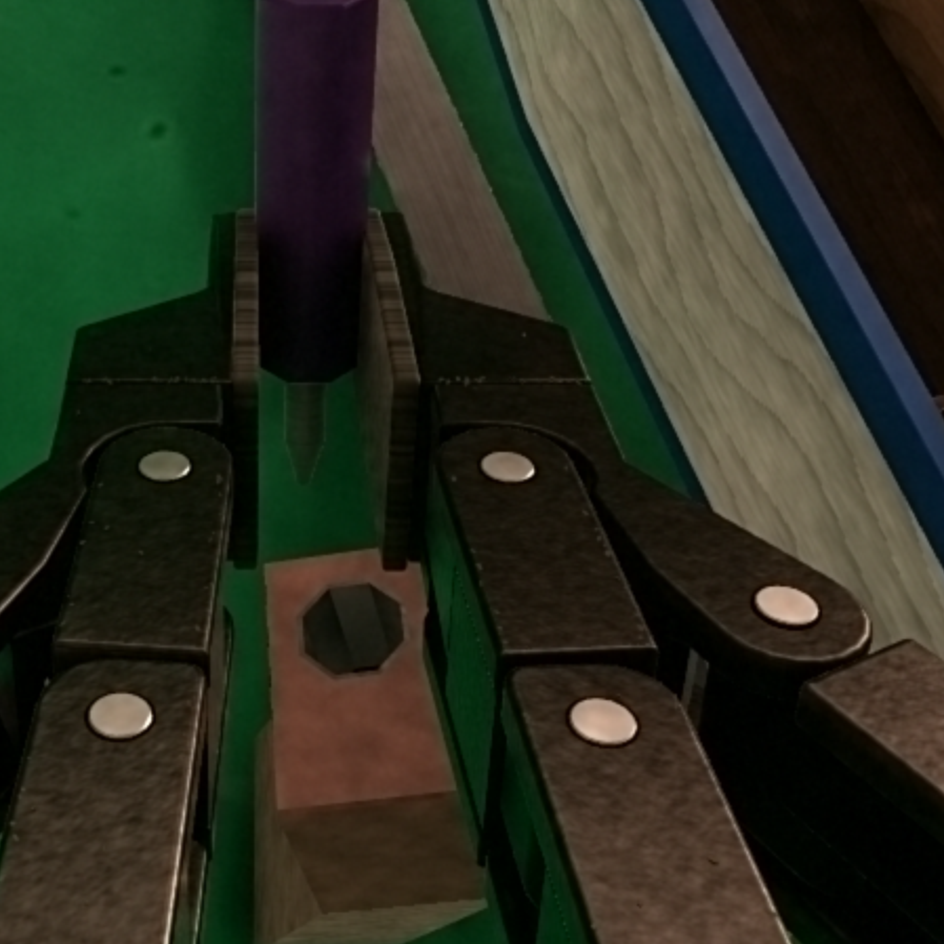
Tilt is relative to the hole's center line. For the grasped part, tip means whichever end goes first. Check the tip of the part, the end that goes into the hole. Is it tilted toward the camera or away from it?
Toward the camera

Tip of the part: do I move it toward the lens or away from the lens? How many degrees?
Away from the lens, 12°

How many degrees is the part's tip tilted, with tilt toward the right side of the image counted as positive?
-15°

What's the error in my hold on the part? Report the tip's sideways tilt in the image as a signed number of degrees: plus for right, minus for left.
-15°

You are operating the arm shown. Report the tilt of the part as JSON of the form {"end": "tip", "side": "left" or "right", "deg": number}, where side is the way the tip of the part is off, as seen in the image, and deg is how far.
{"end": "tip", "side": "left", "deg": 15}
